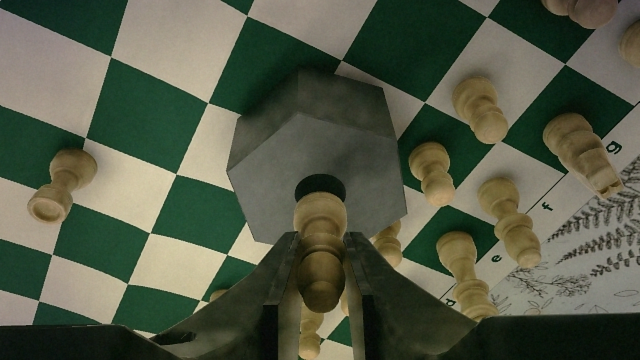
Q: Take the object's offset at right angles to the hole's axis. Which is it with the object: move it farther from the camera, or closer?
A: Move it farther from the camera, 1.7 mm.

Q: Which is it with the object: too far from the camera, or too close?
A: Too close to the camera, 1.7 mm.

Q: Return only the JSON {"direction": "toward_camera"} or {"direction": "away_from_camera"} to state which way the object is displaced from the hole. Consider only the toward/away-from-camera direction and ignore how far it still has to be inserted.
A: {"direction": "toward_camera"}

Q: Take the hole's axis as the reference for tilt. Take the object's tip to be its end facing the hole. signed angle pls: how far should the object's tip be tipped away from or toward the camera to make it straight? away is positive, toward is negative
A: -10°

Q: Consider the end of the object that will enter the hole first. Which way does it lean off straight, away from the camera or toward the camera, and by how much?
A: Away from the camera, 10°
